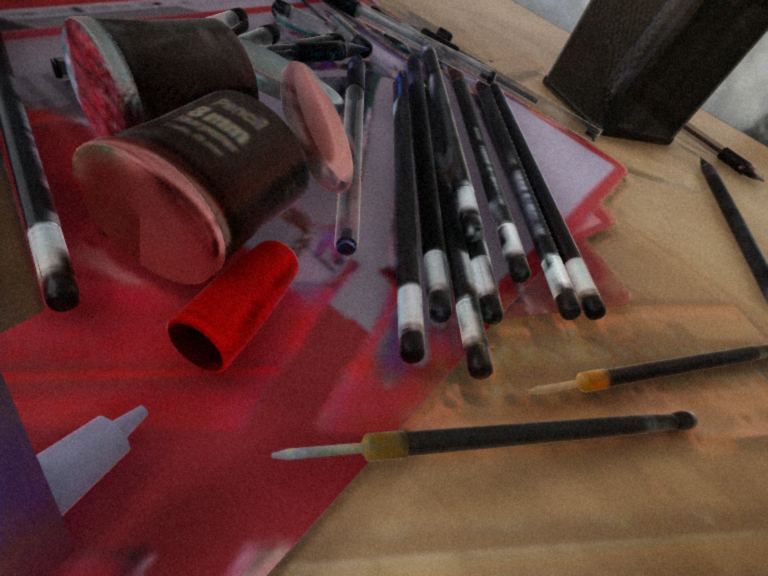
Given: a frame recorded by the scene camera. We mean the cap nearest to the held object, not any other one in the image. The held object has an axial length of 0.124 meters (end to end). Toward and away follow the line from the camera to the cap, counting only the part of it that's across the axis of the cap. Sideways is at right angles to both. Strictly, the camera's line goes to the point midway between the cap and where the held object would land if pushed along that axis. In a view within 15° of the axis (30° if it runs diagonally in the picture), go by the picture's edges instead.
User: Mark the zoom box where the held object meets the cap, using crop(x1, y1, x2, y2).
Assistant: crop(10, 270, 300, 560)
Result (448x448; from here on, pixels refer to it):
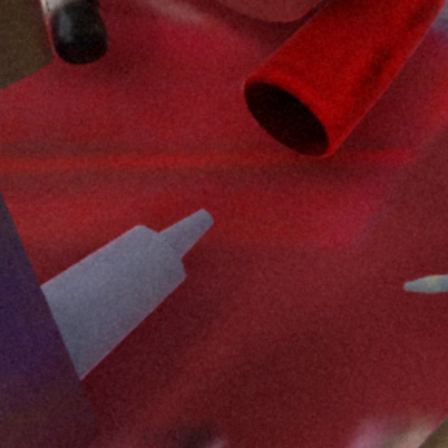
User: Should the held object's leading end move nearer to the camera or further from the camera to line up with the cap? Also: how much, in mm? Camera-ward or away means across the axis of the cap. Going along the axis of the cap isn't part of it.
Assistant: 2.6 mm nearer
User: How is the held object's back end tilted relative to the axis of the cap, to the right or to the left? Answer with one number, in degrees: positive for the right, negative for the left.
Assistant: -9
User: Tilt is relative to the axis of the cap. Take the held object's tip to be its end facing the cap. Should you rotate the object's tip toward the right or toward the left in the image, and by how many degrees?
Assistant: Toward the left, 9°
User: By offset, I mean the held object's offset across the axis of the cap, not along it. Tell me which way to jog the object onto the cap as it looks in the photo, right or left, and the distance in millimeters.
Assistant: Left, 1.3 millimeters
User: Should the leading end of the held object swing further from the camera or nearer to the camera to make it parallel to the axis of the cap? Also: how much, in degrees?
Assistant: 0°
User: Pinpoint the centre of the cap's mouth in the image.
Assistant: [286, 119]
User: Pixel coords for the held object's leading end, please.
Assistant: [207, 216]
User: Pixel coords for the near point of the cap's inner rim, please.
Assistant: [302, 103]
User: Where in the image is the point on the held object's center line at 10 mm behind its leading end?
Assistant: [137, 270]
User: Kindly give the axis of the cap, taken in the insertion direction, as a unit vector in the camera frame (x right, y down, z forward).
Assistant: [0.39, -0.60, 0.69]
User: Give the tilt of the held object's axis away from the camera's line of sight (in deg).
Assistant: 72
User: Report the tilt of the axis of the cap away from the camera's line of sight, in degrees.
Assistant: 64
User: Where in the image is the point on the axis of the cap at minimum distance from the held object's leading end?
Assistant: [204, 204]
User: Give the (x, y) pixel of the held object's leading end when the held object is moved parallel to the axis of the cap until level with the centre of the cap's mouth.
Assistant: [287, 131]
